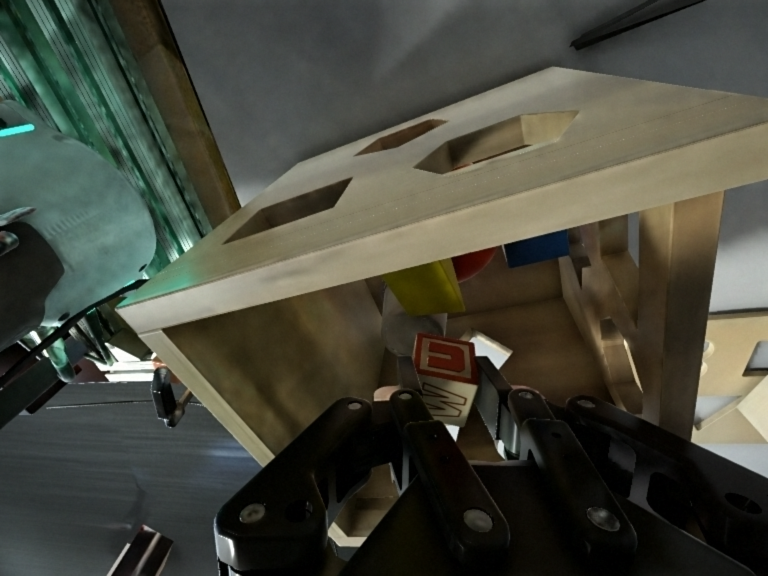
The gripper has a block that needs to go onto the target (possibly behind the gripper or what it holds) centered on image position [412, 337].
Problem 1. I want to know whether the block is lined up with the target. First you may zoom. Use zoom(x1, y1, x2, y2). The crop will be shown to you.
zoom(330, 270, 530, 470)
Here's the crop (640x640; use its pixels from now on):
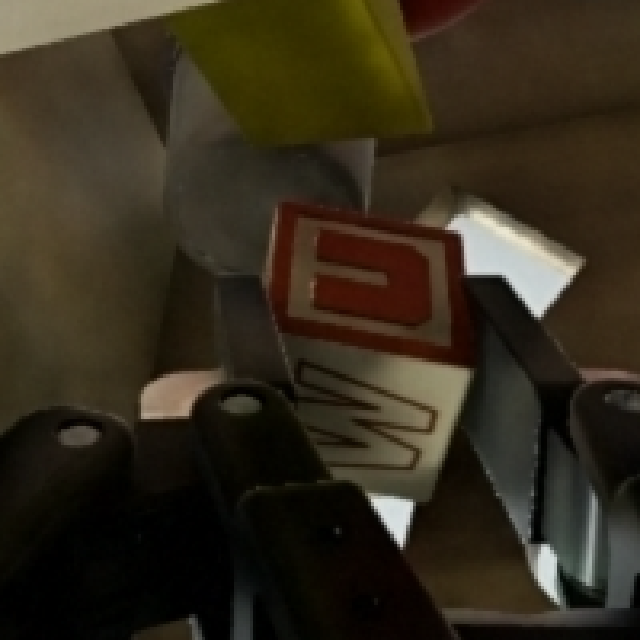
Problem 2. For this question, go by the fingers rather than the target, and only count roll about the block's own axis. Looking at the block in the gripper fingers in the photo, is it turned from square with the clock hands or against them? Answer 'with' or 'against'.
with
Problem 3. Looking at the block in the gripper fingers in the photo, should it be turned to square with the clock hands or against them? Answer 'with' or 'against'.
against
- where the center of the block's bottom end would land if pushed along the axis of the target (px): [353, 219]
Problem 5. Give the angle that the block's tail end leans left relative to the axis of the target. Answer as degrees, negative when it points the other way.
1
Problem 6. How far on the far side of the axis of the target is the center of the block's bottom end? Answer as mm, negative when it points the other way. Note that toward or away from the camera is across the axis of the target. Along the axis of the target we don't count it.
-1
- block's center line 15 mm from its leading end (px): [351, 346]
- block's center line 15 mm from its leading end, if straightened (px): [352, 351]
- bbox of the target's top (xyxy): [161, 134, 366, 288]
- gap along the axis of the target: 16 mm
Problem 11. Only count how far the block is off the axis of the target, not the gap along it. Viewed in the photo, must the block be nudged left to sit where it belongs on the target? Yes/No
Yes
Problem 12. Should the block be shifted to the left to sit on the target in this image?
Yes
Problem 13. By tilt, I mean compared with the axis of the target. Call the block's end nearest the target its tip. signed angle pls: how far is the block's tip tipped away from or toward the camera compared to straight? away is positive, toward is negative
+4°
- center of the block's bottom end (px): [353, 281]
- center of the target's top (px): [262, 215]
